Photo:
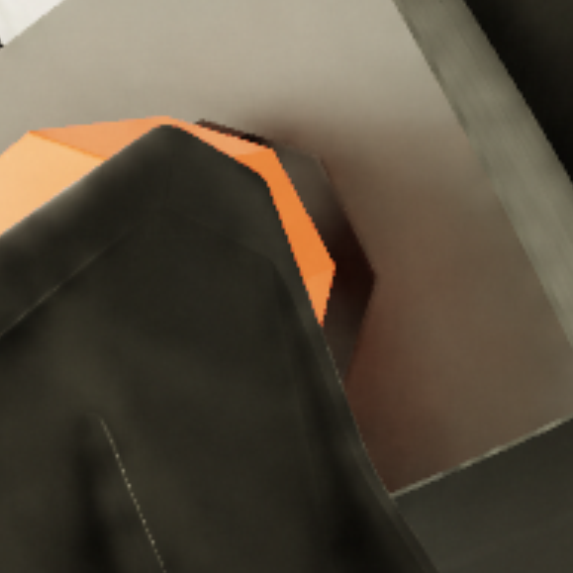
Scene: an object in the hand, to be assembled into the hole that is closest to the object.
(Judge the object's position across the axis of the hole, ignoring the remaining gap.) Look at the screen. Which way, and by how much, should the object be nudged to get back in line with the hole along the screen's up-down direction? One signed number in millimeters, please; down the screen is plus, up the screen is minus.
+1 mm
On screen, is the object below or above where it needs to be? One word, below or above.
above
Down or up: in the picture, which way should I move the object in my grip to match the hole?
down
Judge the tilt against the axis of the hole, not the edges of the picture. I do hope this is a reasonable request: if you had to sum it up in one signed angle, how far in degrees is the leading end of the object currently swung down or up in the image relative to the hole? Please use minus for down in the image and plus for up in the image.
+9°
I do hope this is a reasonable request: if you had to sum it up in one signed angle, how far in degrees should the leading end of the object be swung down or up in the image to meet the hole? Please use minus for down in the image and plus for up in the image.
-9°
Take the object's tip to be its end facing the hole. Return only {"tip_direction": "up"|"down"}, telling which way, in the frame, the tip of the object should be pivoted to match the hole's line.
{"tip_direction": "down"}
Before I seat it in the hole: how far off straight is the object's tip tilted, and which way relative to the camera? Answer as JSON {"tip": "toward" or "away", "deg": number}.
{"tip": "toward", "deg": 6}
